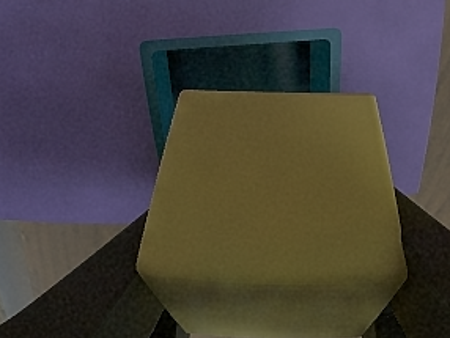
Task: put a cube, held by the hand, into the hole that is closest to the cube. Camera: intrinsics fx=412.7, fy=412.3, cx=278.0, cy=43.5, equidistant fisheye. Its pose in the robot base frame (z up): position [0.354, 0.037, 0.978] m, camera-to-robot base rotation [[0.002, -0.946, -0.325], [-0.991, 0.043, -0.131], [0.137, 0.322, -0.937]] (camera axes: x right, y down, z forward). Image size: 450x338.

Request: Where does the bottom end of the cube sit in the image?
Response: (277, 151)
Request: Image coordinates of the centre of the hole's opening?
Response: (246, 124)
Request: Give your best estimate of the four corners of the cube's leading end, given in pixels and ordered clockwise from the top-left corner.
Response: (179, 86), (375, 90), (350, 196), (203, 193)
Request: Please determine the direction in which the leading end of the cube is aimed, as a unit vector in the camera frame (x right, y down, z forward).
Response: [0.02, -0.60, 0.80]
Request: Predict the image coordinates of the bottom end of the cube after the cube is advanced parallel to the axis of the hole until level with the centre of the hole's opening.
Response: (270, 124)
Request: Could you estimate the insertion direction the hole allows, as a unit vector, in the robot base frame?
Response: [0.00, 0.00, -1.00]
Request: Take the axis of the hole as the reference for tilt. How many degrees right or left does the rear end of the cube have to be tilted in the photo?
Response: 11° right.
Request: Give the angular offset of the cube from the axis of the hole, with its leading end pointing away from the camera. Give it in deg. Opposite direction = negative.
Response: -17
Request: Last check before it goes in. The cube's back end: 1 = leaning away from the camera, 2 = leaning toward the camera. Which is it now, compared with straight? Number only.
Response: 1
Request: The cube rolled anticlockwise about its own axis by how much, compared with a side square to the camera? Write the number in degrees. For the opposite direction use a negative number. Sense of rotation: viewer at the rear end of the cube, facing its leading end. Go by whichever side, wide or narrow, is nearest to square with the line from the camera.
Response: 1
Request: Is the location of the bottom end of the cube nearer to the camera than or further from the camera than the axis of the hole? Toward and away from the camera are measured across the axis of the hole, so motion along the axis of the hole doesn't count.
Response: Further
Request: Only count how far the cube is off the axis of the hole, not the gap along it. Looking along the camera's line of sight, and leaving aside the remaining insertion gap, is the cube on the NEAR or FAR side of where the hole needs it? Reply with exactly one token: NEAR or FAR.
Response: FAR
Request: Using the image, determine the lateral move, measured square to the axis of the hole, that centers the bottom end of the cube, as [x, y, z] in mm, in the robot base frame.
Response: [0.2, 4.0, 0.0]
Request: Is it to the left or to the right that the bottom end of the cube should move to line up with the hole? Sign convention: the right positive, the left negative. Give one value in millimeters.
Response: -3.9
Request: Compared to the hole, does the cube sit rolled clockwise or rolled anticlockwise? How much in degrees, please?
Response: 1° clockwise
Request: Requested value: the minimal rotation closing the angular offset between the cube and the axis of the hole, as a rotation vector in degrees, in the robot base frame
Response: [9, 18, 0]
